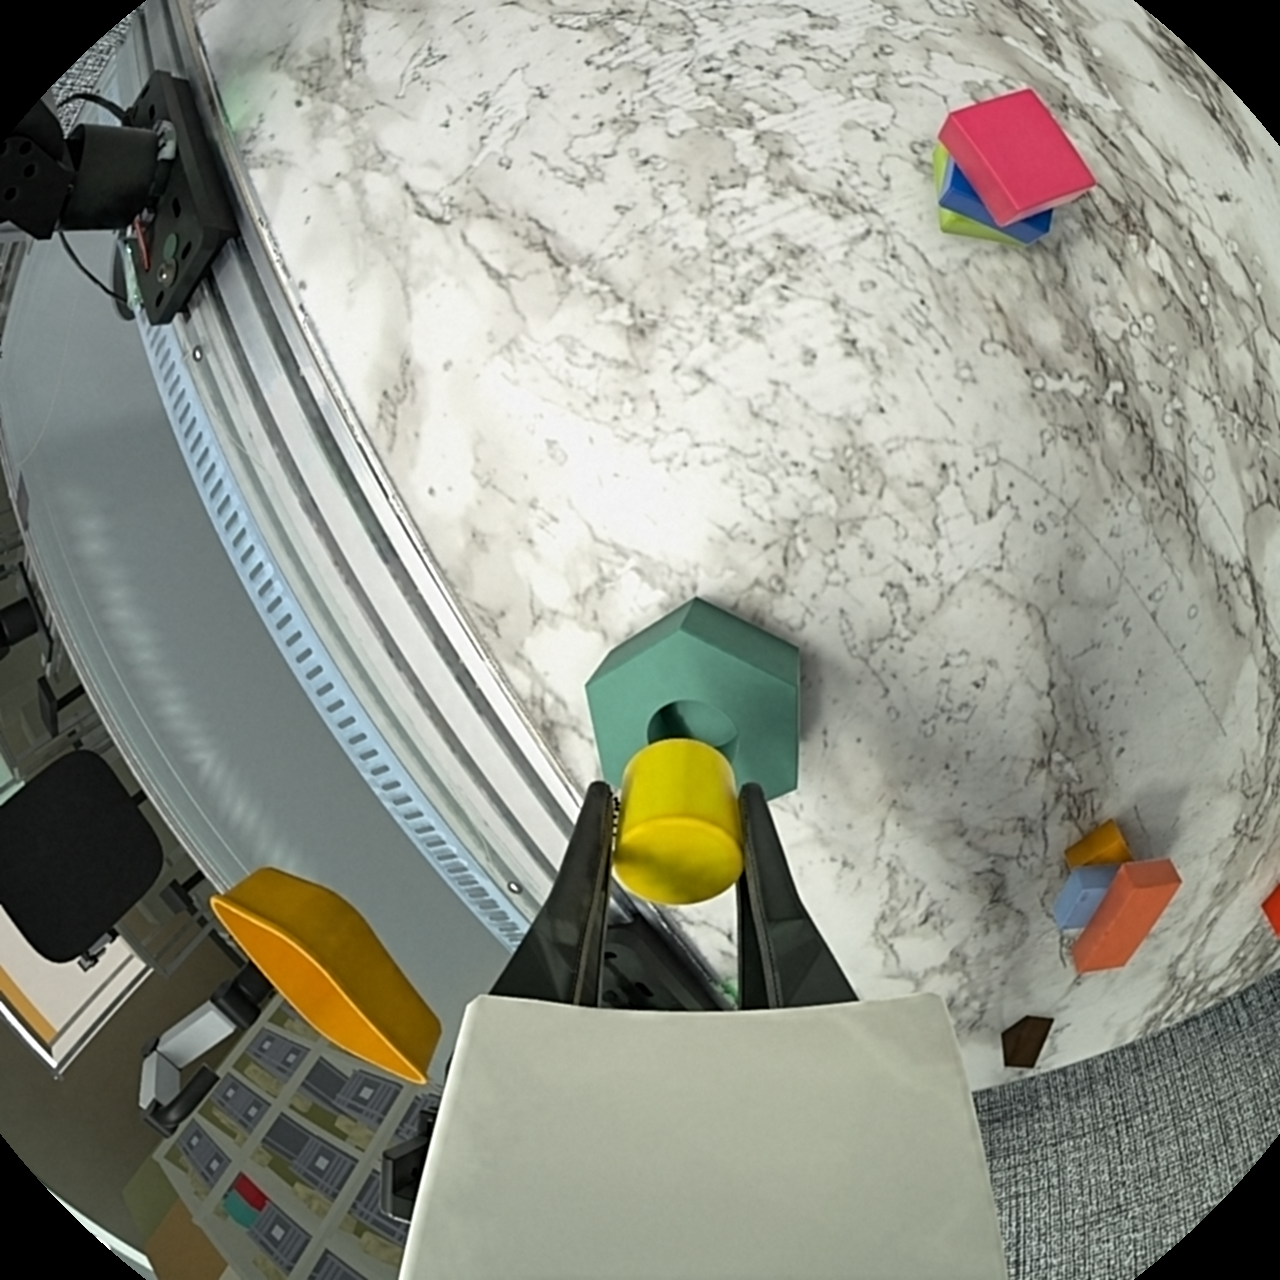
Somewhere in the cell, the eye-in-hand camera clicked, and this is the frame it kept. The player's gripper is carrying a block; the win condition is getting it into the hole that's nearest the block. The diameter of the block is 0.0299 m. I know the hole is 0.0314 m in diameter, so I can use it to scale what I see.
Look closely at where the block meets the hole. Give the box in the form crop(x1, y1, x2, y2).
crop(550, 610, 890, 950)
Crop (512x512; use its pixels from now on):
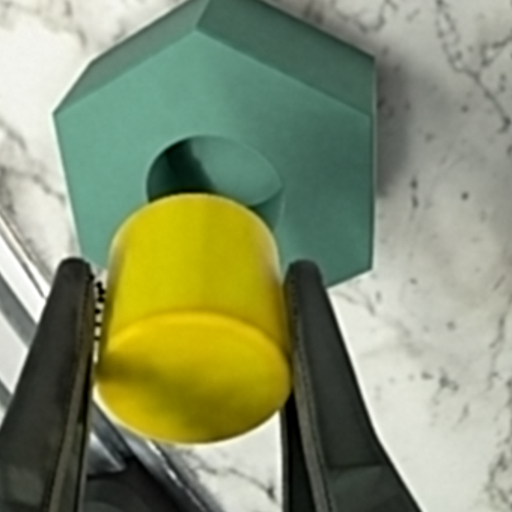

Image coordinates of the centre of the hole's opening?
x=214, y=196

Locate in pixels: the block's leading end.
x=193, y=260

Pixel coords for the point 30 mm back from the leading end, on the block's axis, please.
x=193, y=382

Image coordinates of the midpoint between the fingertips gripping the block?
x=195, y=274

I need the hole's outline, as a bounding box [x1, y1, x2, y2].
[146, 135, 284, 252]

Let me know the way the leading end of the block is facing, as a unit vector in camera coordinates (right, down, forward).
[0.05, -0.41, 0.91]

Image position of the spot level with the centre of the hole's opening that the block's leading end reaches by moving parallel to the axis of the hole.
x=229, y=153

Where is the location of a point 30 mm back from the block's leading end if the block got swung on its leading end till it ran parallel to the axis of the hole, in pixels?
x=151, y=379

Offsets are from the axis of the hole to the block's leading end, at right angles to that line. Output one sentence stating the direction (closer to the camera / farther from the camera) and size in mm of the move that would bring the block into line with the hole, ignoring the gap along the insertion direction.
Move it 12 mm farther from the camera.

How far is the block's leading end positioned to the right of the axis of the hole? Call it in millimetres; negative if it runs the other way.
0

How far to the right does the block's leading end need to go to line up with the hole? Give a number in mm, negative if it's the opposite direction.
0

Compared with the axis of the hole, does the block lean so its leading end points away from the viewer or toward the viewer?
Away

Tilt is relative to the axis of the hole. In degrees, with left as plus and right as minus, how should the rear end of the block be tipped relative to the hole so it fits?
+12°
